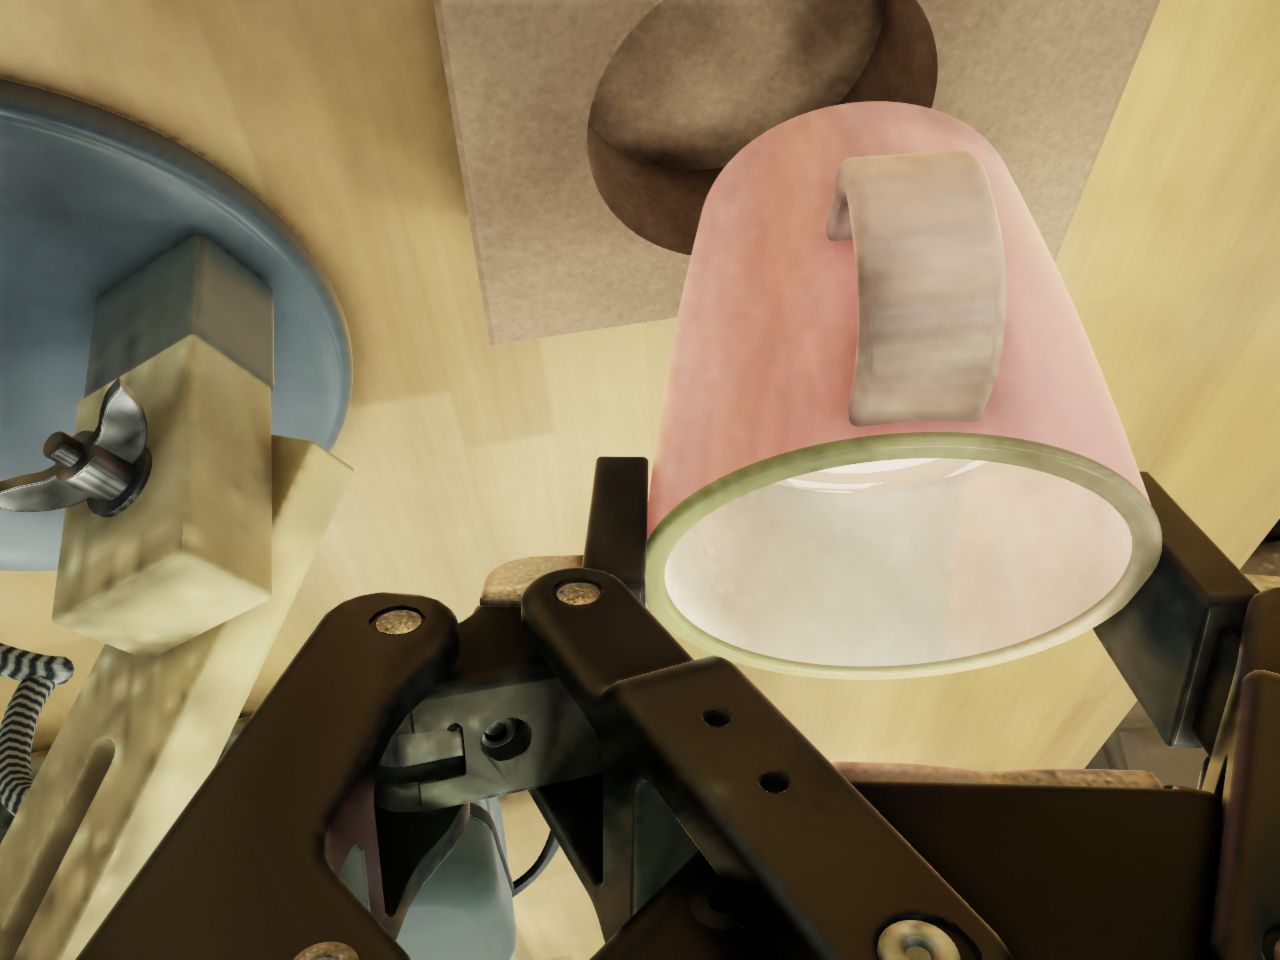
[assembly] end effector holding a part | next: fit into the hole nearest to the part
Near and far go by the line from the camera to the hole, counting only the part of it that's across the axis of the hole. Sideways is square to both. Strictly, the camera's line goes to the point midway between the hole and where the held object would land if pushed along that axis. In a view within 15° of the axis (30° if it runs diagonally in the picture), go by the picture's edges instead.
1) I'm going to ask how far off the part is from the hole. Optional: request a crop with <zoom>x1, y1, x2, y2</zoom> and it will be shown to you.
<zoom>510, 0, 1280, 770</zoom>
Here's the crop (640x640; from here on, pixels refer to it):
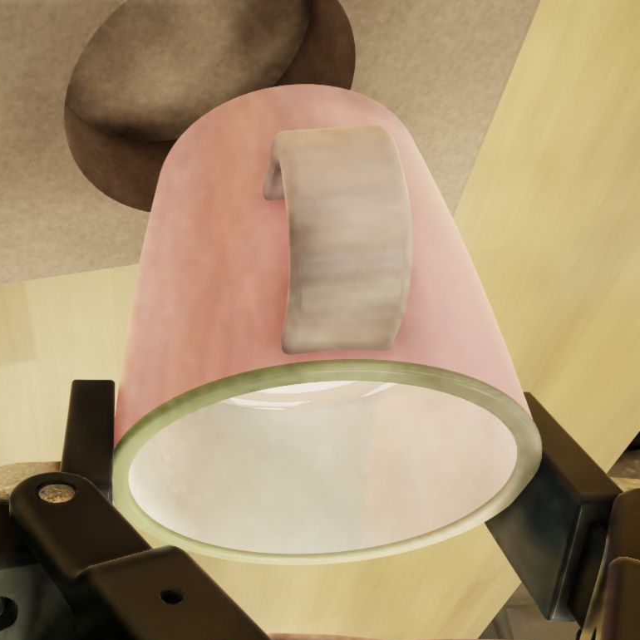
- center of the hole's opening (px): [210, 102]
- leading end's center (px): [284, 182]
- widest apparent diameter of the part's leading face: 260 px
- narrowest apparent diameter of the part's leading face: 183 px
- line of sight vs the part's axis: 45°
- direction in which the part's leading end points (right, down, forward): [0.03, -0.85, 0.53]
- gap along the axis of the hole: 21.4 mm
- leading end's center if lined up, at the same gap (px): [239, 171]

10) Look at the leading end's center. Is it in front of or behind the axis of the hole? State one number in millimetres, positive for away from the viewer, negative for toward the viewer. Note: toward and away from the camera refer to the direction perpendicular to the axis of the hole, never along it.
8.2

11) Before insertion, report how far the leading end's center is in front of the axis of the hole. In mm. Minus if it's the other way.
-8.2

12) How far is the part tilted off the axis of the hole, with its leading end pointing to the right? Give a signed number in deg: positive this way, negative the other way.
13
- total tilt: 13°
